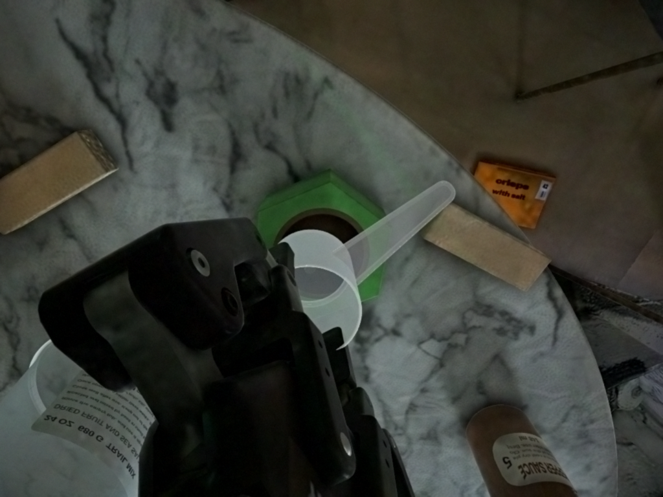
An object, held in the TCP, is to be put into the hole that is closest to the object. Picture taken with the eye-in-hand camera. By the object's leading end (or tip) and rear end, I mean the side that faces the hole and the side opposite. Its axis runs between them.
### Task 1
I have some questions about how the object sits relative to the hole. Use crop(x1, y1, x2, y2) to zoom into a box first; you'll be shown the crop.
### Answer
crop(190, 130, 390, 330)
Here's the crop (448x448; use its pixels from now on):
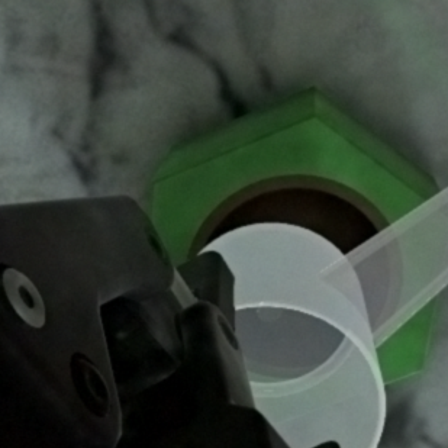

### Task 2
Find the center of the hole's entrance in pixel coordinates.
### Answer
(293, 281)

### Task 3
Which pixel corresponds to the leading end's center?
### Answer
(269, 309)

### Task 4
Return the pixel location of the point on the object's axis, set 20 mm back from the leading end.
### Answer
(267, 347)

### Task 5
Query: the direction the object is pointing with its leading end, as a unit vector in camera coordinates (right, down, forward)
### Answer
[-0.03, -0.37, 0.93]

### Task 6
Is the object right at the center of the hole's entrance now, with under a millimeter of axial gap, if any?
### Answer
no

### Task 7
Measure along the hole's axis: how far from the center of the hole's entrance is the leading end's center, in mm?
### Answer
3.3 mm

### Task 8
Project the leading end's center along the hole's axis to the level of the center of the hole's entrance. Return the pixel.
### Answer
(270, 303)

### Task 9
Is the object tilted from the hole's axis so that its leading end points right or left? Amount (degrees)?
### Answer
0.6° left

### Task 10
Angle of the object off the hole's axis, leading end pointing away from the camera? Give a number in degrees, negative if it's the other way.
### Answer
0.2

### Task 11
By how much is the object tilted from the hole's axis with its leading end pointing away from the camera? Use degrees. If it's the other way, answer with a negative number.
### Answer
0.2

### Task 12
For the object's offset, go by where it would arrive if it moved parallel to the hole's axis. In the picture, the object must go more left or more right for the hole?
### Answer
More right

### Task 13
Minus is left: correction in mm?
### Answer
5.4 mm

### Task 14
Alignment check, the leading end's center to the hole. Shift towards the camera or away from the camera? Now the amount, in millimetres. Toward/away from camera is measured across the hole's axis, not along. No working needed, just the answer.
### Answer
6.1 mm towards

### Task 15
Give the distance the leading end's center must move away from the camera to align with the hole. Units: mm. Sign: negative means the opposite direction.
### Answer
-6.1

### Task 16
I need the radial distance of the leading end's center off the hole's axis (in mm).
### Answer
8.2
